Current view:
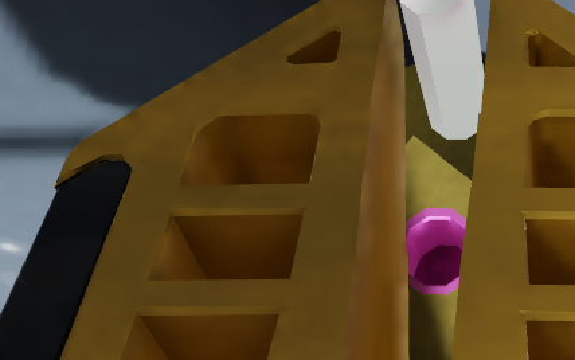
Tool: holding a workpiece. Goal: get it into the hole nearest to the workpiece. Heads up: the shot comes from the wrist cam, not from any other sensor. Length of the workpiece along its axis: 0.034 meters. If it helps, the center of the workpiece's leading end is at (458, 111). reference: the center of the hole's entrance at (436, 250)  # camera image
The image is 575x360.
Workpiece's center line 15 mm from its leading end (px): (448, 60)

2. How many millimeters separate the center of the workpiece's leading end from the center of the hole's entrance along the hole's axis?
Unclear when looking along the axis: about 16 to 36 mm. A look from the side would settle it.
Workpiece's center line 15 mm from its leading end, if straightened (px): (451, 71)
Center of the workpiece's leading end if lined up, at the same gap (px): (421, 206)
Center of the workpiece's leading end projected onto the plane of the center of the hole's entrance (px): (468, 168)

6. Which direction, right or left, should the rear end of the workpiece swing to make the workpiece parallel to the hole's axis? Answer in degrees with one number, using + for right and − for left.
1

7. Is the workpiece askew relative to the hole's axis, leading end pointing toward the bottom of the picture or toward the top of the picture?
Down

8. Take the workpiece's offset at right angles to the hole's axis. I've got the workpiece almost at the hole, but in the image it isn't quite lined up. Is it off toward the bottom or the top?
top
